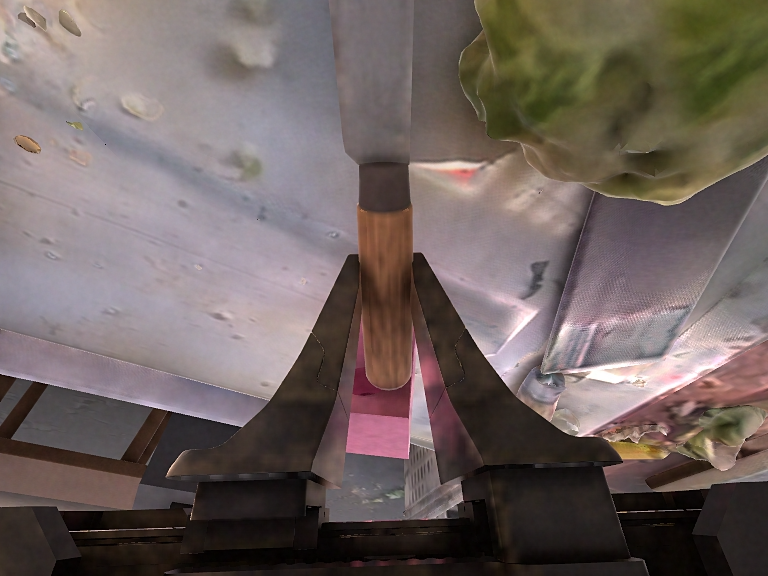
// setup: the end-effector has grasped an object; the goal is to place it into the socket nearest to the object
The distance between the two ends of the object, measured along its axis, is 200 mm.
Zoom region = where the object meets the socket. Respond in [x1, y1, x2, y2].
[300, 310, 470, 480]
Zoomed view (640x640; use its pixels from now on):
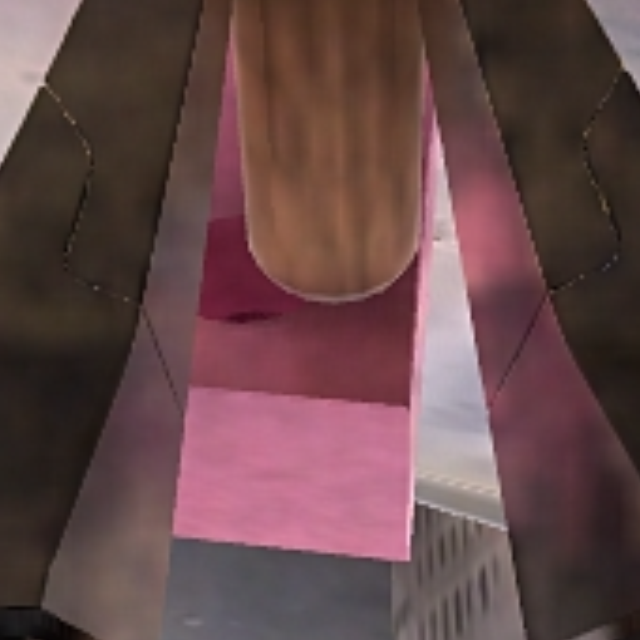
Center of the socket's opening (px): (244, 267)
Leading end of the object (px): (334, 259)
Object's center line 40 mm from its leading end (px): (328, 57)
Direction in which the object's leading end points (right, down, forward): [0.02, 0.72, 0.70]
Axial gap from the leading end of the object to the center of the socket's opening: 2.5 mm
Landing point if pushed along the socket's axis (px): (335, 271)

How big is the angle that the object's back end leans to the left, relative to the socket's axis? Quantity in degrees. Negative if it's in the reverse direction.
-1

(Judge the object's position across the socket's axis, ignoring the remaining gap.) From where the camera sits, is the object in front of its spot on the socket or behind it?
in front

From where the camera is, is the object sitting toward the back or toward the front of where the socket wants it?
front

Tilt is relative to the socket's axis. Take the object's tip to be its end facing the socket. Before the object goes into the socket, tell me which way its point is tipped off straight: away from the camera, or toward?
Away

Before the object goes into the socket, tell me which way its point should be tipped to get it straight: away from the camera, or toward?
Toward
